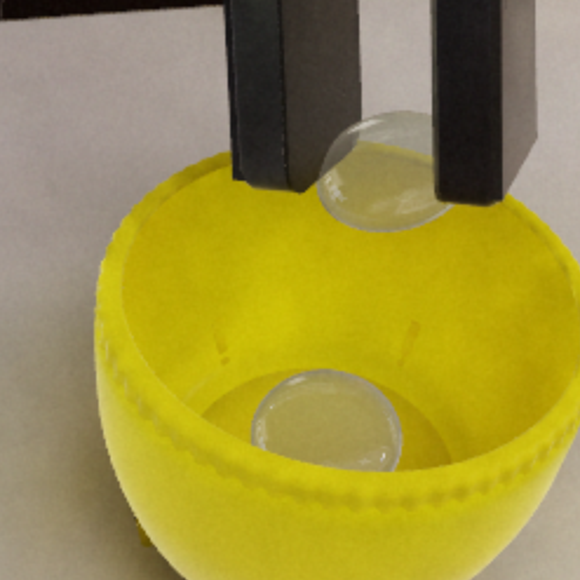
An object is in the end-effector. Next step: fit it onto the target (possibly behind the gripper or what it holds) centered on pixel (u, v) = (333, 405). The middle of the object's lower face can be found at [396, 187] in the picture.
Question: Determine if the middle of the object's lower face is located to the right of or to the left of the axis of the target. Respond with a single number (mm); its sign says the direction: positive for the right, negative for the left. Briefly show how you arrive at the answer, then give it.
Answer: Lower end at [396, 187], target at [333, 405]
Gap along the axis ≈ 32.9 mm
Pushed straight on, it lands at [353, 391]
Its miss has a component of 16.9 px to the right
Scale that way ≈ 7.63 px/mm
Offset = 16.9 / 7.63 = 2.2 mm
=> 2.2
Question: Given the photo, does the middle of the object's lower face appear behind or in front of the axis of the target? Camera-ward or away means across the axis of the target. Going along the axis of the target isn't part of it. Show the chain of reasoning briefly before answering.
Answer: Lower end at [396, 187], target at [333, 405]
Gap along the axis ≈ 32.9 mm
Pushed straight on, it lands at [353, 391]
Its miss has a component of 17.7 px away from the viewer
Scale that way ≈ 5.99 px/mm
Offset = 17.7 / 5.99 = 3.0 mm
=> Behind
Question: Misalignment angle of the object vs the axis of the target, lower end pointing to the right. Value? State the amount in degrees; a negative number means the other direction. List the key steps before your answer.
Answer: Lower end at [396, 187]
10 mm back along its center line: [388, 116]
If it were straight, that would be at [411, 116]
The difference has a component of 22.5 px to the left
At about 8.57 px/mm, that's 22.5 / 8.57 = 2.6 mm
Its top leans asin(2.6 / 10) = 15° that way, so its lower end points to the right
=> 15
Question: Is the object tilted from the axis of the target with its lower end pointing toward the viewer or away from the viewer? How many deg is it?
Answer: Away, 2 deg
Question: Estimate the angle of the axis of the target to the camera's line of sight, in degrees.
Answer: 44 deg
